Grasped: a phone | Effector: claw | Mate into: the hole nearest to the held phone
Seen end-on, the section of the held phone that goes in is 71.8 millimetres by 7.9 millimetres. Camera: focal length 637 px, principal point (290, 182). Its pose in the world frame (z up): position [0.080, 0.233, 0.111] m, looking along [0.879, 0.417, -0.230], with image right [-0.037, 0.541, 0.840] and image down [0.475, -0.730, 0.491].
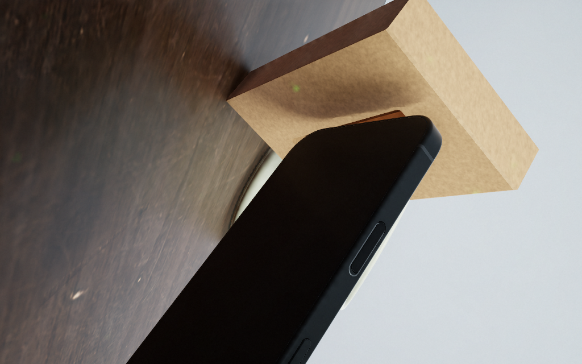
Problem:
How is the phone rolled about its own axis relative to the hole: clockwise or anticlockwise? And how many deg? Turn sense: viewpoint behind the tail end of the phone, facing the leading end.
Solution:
clockwise, 5°
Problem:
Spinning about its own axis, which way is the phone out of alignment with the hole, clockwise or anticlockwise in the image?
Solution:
It's out clockwise.
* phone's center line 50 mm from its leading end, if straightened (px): (296, 235)
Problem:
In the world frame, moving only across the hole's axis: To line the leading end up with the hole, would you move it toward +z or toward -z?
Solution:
-z
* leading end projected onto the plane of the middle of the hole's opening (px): (382, 112)
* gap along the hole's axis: 8.4 mm
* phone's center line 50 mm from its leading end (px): (296, 235)
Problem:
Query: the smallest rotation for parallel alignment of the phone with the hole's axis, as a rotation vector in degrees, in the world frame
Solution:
[0, 0, 0]
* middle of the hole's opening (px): (345, 134)
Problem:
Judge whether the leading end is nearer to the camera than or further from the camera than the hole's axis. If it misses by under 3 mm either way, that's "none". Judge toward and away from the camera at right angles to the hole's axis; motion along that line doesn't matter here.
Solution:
nearer
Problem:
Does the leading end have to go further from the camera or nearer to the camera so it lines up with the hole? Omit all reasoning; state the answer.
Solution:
further
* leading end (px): (371, 128)
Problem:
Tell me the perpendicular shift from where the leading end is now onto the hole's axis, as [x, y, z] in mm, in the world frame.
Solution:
[25.4, 0.0, -12.4]
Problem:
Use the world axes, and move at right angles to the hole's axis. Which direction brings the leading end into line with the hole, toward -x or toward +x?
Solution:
+x
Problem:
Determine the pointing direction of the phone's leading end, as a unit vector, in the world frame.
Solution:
[0.00, 1.00, 0.00]
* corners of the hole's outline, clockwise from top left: (290, 139), (399, 109), (414, 127), (303, 153)
